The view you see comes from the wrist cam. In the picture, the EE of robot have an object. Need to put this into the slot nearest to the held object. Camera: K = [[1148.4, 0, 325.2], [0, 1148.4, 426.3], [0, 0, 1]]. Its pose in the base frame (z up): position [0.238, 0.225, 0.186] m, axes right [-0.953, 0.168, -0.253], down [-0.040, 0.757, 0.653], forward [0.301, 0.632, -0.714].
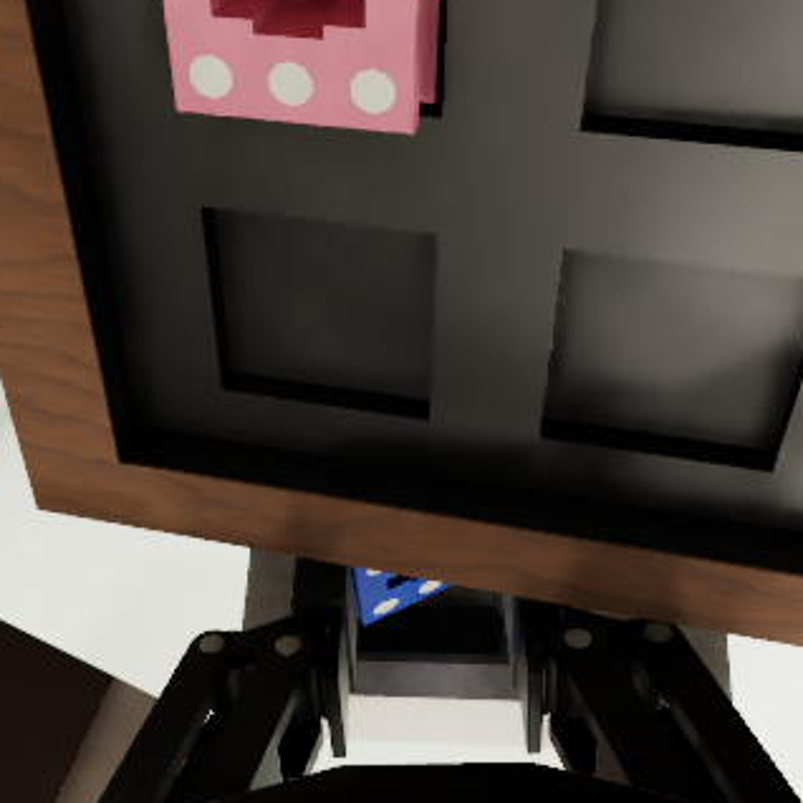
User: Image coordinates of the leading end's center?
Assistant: [417, 570]

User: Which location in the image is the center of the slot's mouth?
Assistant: [419, 614]

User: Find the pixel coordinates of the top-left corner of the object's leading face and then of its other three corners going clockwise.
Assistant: [336, 576], [471, 514], [500, 563], [361, 628]

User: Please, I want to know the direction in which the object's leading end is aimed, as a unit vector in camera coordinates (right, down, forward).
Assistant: [0.09, 0.50, 0.86]

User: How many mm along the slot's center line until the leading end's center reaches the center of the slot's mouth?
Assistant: 3.5 mm

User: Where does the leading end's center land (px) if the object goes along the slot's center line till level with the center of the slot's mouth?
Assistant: [419, 577]

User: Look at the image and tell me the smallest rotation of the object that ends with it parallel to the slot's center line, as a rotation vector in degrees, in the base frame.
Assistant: [-4, 1, 3]

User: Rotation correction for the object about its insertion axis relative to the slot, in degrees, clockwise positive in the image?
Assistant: +29

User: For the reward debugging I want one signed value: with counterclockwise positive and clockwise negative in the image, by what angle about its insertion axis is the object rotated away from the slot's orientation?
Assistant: 29°

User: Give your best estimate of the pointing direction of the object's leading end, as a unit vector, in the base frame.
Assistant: [0.15, 0.94, -0.31]

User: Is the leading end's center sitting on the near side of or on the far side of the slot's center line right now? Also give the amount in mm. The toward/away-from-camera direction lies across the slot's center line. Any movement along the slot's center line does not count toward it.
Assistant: 6.4 mm to the far side

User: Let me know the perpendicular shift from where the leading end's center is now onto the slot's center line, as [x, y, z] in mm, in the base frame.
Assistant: [-0.9, 2.5, 6.0]

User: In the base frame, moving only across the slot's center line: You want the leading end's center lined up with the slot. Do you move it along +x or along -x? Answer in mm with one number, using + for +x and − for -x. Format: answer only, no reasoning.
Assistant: -0.9
